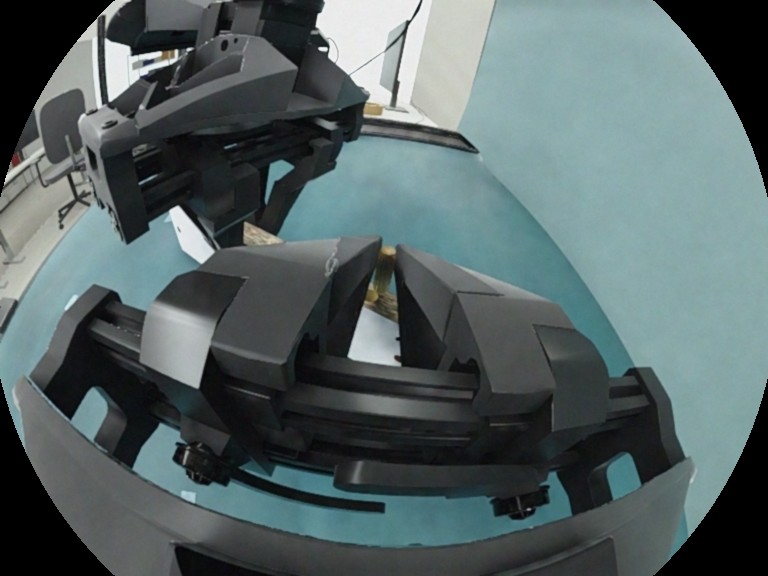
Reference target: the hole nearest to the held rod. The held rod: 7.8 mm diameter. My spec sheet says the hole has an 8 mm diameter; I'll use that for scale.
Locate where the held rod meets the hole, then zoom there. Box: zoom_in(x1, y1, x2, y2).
zoom_in(330, 220, 430, 320)
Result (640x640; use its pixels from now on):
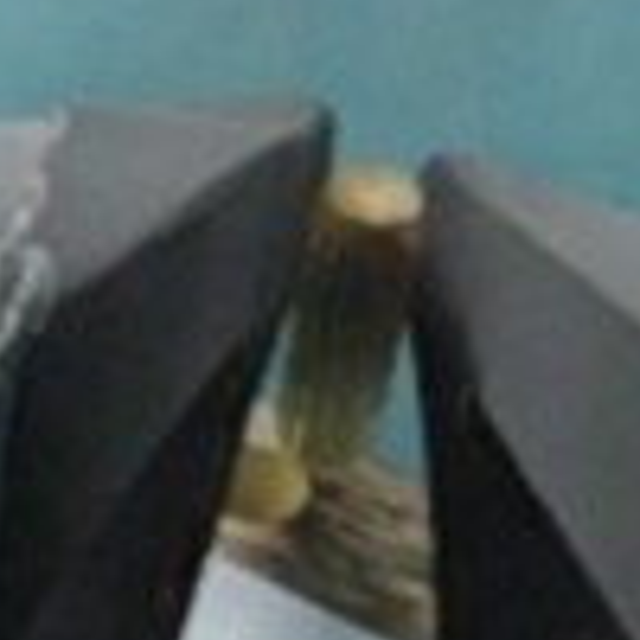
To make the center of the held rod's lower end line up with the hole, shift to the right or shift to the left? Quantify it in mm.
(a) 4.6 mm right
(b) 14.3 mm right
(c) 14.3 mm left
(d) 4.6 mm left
d
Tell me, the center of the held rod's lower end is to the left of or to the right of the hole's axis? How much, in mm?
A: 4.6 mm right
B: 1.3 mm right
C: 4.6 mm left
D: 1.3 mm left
A
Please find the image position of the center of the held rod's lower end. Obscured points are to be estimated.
[322, 450]
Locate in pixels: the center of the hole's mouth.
[252, 483]
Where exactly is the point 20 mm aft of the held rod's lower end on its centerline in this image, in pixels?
[364, 246]
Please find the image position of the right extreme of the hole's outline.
[306, 494]
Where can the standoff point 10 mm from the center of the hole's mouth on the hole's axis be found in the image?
[270, 389]
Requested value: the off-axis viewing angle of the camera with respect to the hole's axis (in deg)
42°
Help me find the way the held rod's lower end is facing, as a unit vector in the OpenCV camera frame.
[-0.15, 0.68, 0.72]
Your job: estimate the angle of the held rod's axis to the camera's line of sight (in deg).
43°
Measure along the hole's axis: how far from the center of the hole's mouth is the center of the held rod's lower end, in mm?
3.3 mm
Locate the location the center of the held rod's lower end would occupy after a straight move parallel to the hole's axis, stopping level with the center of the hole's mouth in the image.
[315, 480]
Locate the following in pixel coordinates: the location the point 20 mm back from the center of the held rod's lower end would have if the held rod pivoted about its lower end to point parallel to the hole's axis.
[368, 244]
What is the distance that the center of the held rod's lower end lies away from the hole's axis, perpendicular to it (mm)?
4.8 mm
